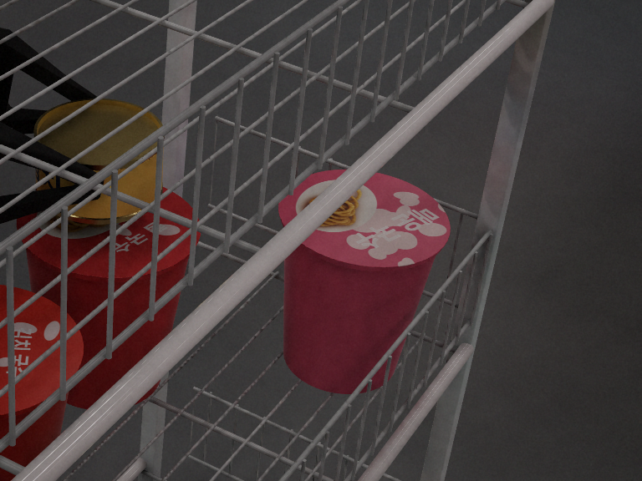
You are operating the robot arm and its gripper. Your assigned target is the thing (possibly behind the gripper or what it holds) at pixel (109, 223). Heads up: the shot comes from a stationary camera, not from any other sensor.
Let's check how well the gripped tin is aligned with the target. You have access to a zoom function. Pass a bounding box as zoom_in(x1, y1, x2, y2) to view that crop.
zoom_in(0, 70, 300, 370)
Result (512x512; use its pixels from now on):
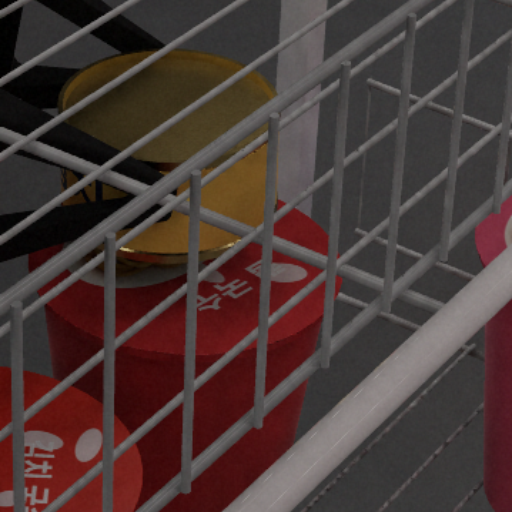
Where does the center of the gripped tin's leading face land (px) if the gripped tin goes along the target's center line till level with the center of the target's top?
(167, 259)
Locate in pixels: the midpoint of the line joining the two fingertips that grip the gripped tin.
(179, 137)
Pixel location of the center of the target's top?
(187, 261)
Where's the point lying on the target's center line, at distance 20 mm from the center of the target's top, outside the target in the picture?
(189, 213)
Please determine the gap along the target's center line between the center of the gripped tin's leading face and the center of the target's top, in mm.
24.1
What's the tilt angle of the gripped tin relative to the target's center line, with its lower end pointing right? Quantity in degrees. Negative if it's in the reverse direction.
2
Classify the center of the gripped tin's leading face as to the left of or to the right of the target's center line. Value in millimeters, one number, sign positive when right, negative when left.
-6.8
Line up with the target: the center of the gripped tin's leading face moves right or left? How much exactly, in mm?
6.8 mm right
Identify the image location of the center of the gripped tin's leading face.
(169, 202)
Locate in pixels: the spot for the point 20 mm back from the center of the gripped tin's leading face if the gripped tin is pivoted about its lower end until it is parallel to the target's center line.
(171, 153)
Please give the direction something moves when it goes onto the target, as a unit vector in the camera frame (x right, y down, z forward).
[-0.12, 0.82, 0.56]
